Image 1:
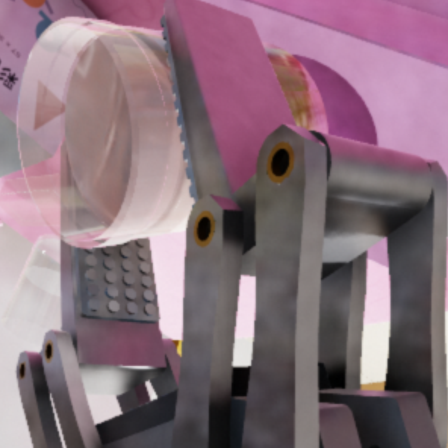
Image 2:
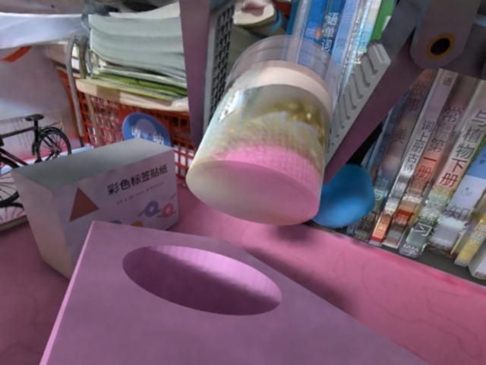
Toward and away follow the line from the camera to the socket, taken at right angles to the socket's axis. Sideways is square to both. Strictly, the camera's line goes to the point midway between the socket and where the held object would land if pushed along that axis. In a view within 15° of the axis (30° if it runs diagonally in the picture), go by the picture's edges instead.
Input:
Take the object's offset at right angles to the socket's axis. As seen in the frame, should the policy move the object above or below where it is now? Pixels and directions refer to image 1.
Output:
Below
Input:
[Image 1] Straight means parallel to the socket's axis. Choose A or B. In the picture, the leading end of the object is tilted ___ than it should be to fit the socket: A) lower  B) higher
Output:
A
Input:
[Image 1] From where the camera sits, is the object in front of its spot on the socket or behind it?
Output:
in front
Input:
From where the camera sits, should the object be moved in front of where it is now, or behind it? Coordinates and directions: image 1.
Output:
behind
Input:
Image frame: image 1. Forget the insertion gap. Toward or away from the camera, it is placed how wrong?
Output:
Too much toward the camera
